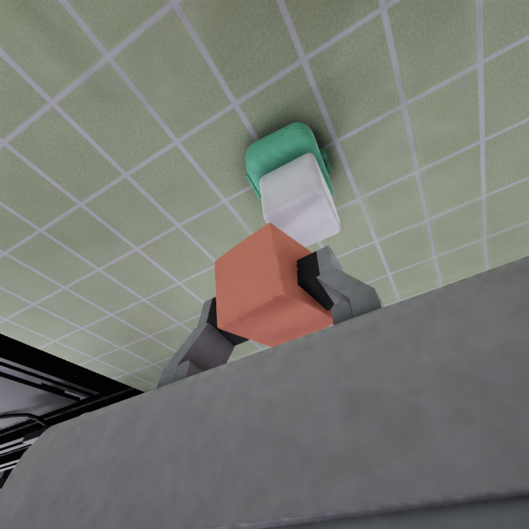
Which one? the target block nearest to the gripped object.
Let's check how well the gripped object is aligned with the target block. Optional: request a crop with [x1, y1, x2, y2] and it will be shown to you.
[140, 90, 400, 350]
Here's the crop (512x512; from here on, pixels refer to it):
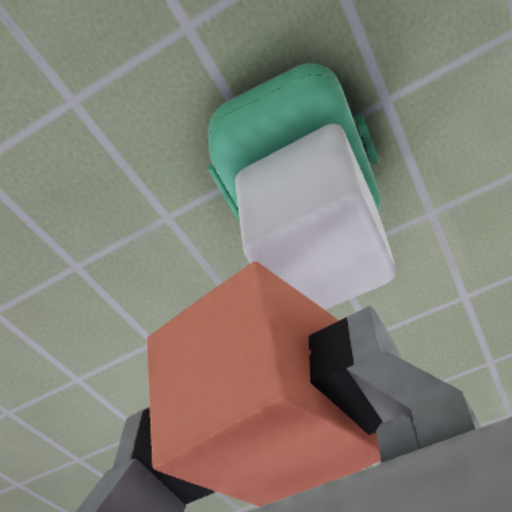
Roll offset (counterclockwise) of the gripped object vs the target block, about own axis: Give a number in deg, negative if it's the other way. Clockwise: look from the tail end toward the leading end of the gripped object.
16
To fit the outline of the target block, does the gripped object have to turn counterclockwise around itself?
No
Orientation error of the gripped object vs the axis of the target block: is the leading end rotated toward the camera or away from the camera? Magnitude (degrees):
Toward, 5°
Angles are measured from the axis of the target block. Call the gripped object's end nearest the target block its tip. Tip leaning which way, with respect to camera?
Toward the camera.
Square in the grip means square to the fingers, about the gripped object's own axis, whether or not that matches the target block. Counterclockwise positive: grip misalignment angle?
+12°
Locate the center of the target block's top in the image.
[321, 265]
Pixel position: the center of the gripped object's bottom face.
[251, 333]
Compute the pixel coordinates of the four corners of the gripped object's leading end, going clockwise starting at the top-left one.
[144, 338], [254, 255], [354, 328], [248, 392]
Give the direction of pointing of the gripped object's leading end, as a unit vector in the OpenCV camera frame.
[-0.10, -0.78, 0.62]
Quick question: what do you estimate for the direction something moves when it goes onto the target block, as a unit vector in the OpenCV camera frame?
[-0.08, -0.72, 0.69]
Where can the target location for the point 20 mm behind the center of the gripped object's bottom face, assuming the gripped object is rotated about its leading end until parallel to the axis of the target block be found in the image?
[259, 401]
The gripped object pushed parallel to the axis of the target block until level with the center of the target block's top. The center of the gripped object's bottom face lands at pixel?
[243, 271]
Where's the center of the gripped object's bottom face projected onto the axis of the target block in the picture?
[337, 326]
